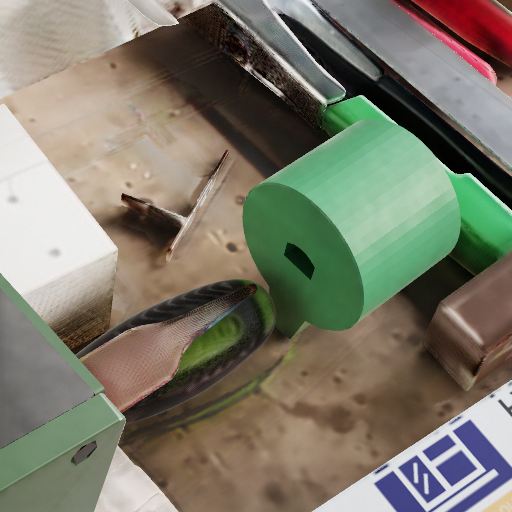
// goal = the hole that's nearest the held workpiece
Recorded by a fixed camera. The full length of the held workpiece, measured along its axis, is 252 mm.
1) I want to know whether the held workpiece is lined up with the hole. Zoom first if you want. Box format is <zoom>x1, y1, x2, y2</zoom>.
<zoom>190, 200, 360, 370</zoom>
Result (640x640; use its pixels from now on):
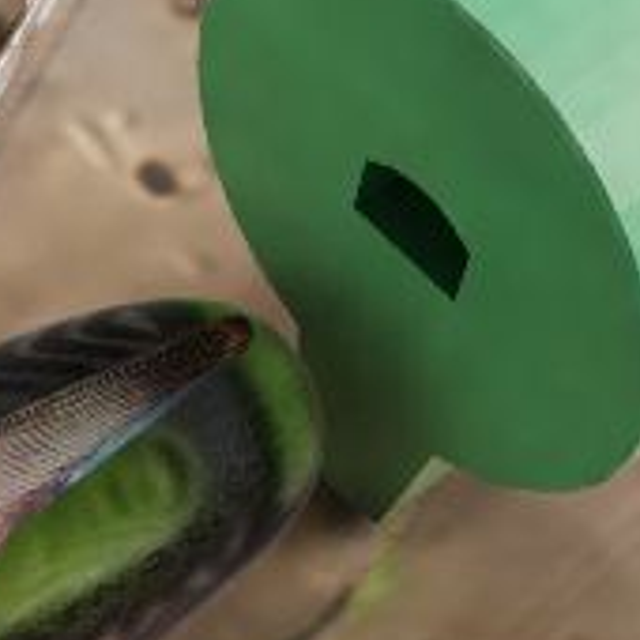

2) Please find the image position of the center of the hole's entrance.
[413, 222]

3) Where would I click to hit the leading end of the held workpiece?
[244, 326]

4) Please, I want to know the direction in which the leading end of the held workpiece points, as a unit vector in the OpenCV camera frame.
[0.72, -0.42, 0.55]

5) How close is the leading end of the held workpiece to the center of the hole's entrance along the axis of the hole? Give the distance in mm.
18.3 mm

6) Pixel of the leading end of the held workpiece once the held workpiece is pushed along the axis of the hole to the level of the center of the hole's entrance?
[386, 228]

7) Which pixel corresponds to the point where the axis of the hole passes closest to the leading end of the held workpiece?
[270, 321]

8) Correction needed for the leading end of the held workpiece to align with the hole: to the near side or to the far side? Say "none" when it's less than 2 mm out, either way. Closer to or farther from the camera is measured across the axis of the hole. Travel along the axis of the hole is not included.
near side

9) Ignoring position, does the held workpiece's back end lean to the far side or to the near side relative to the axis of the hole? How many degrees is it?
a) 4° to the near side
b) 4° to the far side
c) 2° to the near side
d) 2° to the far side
a
